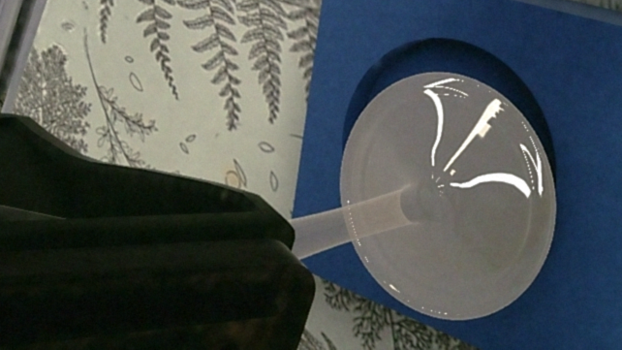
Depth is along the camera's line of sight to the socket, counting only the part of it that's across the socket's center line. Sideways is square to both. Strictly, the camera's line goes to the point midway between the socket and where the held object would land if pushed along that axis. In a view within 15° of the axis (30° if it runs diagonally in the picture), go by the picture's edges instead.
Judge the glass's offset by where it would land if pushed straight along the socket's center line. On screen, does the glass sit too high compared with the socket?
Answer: No
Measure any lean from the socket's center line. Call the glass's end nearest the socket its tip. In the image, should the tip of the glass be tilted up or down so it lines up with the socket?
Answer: up
